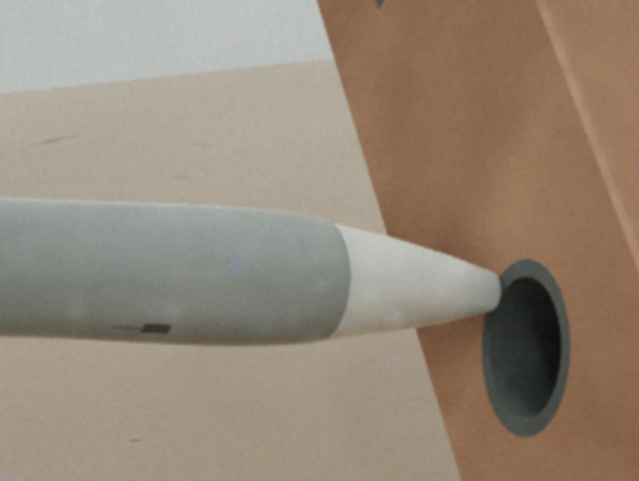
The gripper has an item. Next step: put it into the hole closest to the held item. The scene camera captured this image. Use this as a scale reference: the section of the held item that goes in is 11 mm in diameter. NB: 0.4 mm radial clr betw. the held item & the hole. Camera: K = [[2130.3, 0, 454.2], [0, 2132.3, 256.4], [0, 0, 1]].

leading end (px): [492, 291]
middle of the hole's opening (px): [524, 347]
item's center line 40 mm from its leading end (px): [27, 267]
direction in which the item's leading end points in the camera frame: [0.87, 0.05, 0.48]
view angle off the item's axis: 60.1 deg
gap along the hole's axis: 0.3 mm
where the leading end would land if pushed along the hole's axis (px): [494, 291]
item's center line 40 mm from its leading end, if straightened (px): [23, 276]
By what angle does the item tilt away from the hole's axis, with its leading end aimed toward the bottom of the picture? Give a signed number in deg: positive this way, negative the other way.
1.0
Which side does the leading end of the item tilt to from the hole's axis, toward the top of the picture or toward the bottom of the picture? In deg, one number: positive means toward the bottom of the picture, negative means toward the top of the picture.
1.0
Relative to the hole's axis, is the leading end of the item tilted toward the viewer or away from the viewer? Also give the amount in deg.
away, 1.4 deg
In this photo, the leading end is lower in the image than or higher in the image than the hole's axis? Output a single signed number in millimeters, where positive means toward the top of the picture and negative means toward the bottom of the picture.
4.6
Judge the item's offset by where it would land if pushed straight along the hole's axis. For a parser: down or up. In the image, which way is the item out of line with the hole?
up
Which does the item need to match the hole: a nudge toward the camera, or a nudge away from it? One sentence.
It needs a nudge toward the camera.
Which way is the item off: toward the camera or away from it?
Away from the camera, 5.2 mm.
